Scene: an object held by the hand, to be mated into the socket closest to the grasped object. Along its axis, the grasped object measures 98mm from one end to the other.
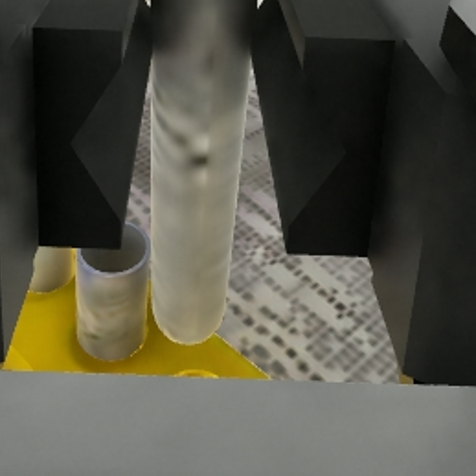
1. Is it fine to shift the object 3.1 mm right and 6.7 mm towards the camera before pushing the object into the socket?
No. Tilt the object's top 8° away from the camera, pivoting on its bottom. Then make that move, and slide it straight in.
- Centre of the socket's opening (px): (196, 405)
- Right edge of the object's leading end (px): (218, 321)
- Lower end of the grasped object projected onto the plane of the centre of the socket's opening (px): (184, 375)
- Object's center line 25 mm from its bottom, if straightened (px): (193, 230)
